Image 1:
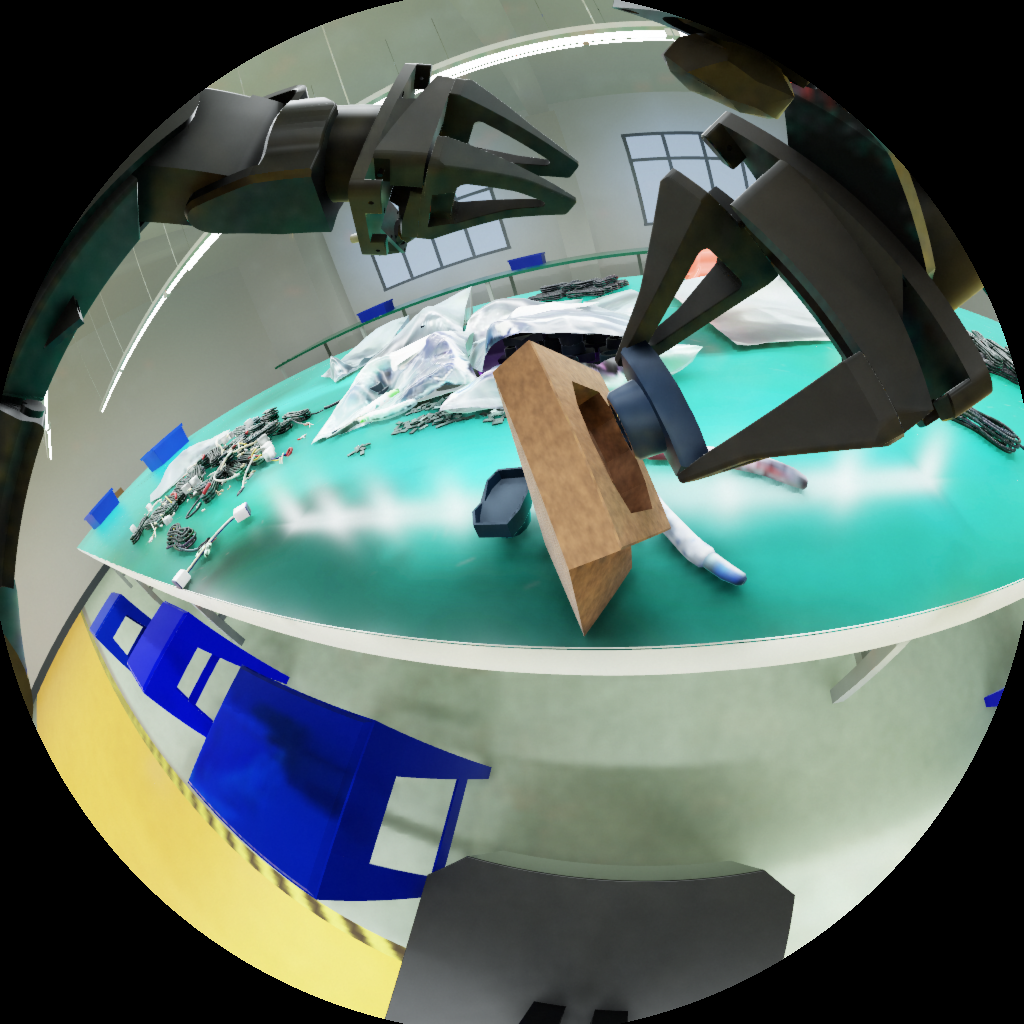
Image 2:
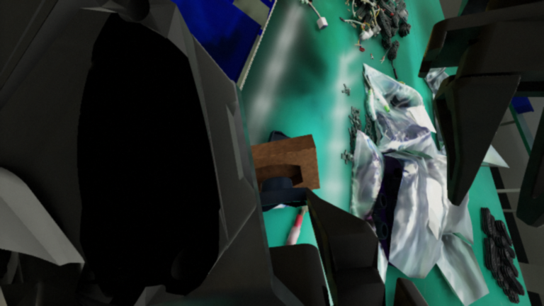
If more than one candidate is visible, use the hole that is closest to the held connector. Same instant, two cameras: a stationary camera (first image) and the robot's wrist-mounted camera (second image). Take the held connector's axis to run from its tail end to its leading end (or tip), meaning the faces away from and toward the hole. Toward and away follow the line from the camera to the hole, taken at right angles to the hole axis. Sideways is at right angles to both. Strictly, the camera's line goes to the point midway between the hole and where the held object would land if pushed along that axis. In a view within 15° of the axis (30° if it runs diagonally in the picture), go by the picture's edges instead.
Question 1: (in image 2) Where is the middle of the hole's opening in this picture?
[273, 178]
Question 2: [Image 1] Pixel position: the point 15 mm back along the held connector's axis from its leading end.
[656, 411]
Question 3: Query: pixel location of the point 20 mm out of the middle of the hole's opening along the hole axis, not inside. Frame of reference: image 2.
[272, 195]
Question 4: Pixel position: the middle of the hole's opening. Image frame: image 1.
[614, 445]
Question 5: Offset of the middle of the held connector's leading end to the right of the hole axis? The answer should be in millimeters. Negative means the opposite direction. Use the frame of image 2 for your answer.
3
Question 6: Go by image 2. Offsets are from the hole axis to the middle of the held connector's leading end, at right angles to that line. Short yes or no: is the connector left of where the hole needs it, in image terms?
No
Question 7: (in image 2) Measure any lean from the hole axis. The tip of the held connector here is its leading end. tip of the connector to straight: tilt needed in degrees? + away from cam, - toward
+23°
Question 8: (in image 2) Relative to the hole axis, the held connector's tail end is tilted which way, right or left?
right
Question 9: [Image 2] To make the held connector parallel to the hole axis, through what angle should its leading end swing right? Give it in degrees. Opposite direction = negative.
6
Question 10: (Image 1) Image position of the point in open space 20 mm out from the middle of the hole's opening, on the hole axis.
[656, 420]
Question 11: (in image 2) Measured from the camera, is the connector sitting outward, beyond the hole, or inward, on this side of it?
Inward
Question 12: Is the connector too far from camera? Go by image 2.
No
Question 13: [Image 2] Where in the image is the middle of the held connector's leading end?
[276, 181]
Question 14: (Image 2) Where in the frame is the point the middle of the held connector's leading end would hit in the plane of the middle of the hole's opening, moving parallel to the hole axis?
[276, 175]
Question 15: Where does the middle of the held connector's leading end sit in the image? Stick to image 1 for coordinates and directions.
[621, 427]
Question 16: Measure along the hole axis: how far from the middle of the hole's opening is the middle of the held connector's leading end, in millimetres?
7 mm
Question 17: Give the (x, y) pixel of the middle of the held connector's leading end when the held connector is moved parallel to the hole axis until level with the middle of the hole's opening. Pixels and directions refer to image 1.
[606, 436]
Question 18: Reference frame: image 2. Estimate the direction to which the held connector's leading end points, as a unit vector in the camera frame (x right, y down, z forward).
[-0.09, -0.87, 0.48]
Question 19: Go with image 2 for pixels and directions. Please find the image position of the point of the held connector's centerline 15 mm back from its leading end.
[277, 197]
